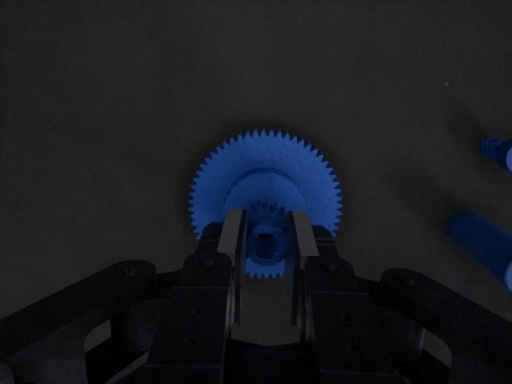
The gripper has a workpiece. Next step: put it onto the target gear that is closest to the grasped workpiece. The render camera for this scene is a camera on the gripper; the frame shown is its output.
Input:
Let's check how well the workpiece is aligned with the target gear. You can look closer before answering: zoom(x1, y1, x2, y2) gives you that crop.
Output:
zoom(180, 120, 360, 300)
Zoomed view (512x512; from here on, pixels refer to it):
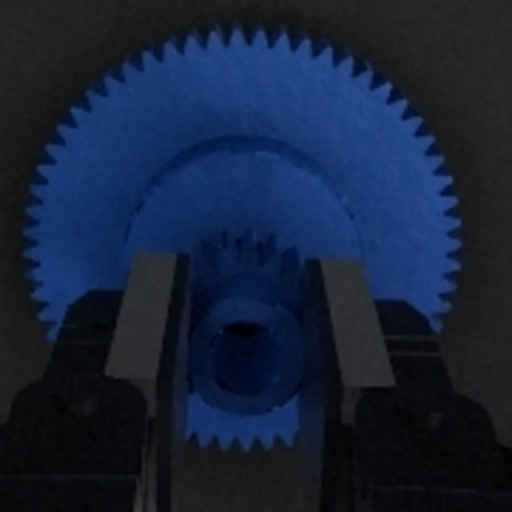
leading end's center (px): (243, 306)
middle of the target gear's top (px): (242, 271)
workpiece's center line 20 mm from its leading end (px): (246, 357)
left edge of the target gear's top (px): (118, 273)
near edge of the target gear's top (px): (239, 149)
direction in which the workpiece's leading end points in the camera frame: [0.00, -0.23, 0.97]
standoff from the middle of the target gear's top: 1.5 mm
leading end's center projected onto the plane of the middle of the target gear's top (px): (243, 303)

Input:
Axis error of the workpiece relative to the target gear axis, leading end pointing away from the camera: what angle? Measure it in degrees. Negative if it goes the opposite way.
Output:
+1

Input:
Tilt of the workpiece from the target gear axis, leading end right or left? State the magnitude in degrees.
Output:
0°

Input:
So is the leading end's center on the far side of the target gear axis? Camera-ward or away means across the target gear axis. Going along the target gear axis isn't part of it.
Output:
yes

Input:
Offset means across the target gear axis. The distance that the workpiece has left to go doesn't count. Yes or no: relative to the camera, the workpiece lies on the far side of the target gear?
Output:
Yes
